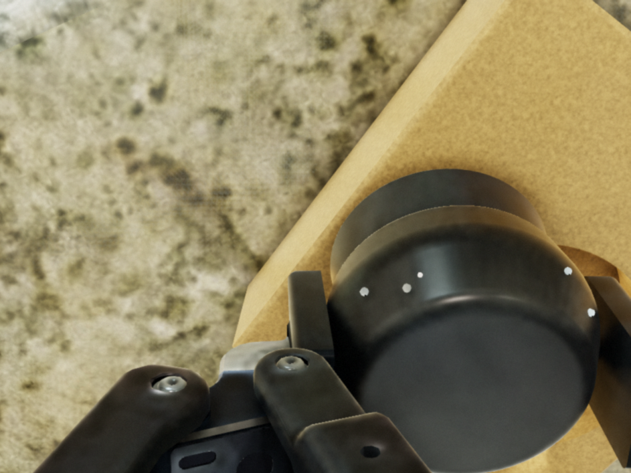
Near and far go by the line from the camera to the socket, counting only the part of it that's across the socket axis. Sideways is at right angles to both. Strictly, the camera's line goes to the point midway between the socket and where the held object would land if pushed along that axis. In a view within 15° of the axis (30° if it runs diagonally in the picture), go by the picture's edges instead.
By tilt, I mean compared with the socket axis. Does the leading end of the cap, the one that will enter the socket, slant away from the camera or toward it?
toward

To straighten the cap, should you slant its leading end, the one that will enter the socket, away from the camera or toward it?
away

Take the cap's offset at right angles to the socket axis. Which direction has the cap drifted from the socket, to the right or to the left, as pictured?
It has drifted to the left.

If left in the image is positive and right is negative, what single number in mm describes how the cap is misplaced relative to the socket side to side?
+13.7 mm

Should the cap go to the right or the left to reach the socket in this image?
The right

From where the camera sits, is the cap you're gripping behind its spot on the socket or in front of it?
In front

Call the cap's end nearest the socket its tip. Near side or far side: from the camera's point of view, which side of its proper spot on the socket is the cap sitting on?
Near side

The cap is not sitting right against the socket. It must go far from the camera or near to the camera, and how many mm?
Far from the camera, by 34.4 mm.
